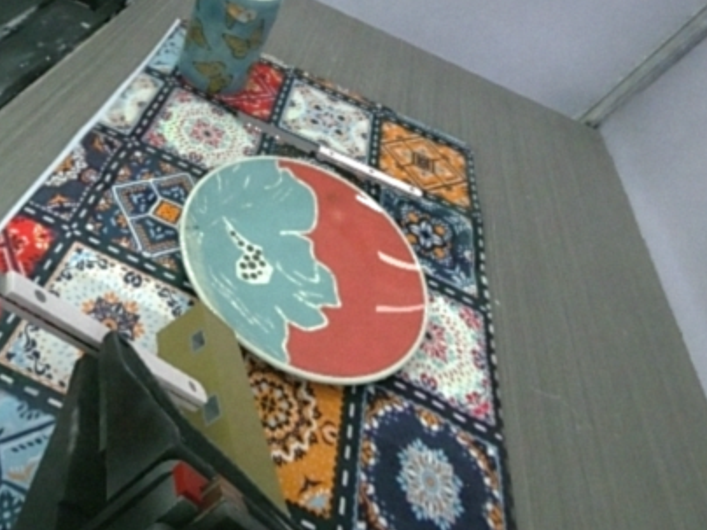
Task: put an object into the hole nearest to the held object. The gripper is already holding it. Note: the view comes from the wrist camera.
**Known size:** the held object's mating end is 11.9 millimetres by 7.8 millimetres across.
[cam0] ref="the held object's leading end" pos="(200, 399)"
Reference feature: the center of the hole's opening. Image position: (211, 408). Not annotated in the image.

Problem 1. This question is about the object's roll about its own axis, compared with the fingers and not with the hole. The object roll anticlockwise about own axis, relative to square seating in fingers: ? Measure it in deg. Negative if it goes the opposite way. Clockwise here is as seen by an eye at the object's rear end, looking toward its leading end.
-4

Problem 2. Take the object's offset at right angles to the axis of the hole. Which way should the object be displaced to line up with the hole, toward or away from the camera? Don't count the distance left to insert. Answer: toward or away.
away

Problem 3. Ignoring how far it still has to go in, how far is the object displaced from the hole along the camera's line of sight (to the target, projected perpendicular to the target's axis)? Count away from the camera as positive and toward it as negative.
-6 mm

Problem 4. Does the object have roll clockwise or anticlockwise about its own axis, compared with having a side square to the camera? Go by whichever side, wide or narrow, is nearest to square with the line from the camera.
clockwise

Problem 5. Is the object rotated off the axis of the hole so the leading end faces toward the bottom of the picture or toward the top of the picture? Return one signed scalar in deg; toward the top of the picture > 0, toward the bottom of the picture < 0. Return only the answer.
5

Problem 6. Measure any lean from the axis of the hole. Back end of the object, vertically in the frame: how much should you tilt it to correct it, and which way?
5°, up

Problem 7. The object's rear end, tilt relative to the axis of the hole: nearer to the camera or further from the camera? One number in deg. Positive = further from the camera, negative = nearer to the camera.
-8

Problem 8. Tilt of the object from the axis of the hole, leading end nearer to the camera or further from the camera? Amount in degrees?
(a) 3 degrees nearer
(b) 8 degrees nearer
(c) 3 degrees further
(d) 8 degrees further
d

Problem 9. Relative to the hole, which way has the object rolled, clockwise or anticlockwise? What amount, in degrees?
3 degrees anticlockwise

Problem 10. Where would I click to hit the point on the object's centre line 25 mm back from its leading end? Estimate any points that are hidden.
(167, 380)

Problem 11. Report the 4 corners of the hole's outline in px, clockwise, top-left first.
(202, 402), (215, 393), (220, 414), (206, 423)

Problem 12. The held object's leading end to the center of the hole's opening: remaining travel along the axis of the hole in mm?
14 mm

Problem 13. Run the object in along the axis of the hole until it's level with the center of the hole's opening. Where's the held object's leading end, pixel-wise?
(218, 413)
